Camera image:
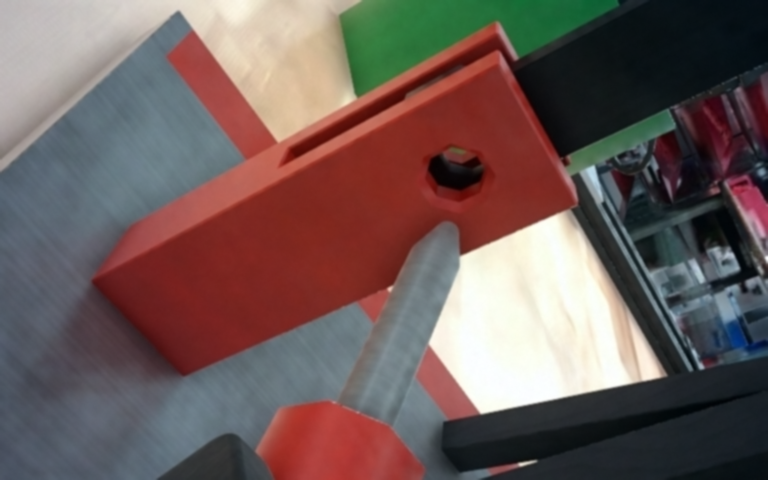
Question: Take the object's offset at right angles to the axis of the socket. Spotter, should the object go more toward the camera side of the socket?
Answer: Yes

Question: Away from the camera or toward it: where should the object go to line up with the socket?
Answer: Toward it

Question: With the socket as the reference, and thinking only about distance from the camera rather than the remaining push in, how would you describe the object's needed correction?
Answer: Closer to the camera

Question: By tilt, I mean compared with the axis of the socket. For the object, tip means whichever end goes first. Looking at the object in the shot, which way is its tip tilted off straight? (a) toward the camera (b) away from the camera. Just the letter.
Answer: a

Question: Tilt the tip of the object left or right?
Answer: Left
